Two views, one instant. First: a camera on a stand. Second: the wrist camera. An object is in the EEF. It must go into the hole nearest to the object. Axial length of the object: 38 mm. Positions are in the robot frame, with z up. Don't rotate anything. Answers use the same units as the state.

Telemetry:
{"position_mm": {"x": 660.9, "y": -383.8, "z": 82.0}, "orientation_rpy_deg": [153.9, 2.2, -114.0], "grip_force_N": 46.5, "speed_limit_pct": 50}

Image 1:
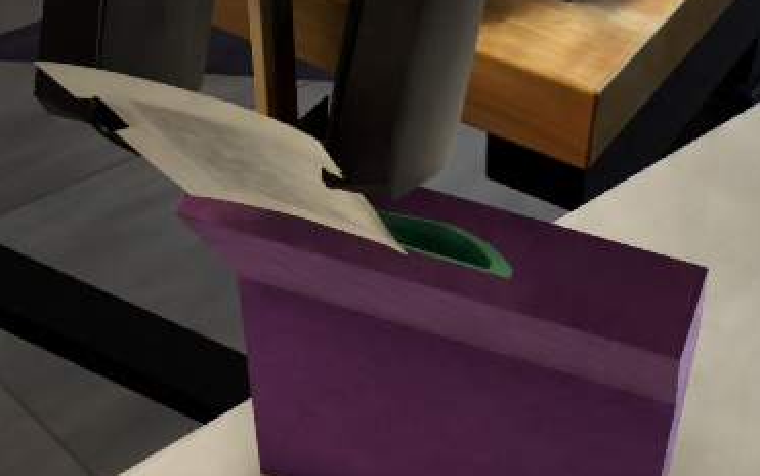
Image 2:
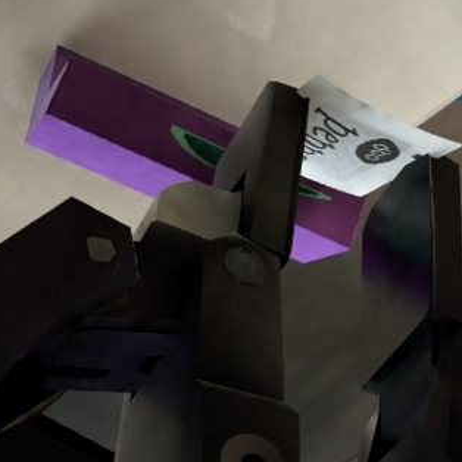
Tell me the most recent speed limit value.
50%
